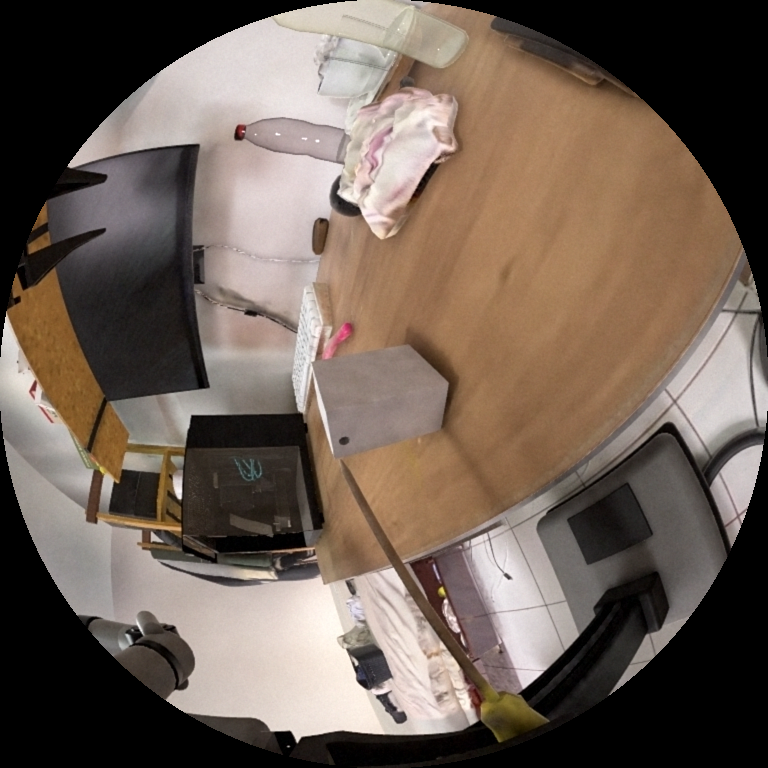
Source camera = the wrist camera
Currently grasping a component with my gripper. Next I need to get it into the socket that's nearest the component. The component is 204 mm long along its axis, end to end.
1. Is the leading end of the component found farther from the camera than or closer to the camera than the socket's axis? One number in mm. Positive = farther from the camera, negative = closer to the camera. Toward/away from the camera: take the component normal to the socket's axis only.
9.6
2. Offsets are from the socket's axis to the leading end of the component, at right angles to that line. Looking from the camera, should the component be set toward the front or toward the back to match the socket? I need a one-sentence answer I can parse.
It should be set toward the front.
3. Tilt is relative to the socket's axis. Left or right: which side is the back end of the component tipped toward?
Right
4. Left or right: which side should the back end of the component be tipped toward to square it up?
Left
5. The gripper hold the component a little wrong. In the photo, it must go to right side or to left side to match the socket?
Right side
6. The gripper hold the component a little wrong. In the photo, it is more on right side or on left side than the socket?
Left side
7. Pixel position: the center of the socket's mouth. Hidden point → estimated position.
[344, 440]
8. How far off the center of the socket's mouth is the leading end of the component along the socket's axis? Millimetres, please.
2.2 mm
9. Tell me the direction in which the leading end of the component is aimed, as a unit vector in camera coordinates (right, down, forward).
[-0.47, -0.55, 0.69]
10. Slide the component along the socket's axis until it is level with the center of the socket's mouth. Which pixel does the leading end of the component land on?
[339, 456]
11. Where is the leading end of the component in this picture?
[340, 460]
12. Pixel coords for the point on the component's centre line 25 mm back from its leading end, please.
[362, 502]
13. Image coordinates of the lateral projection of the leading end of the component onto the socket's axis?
[345, 444]
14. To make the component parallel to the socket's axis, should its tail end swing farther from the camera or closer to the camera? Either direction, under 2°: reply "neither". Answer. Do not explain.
closer
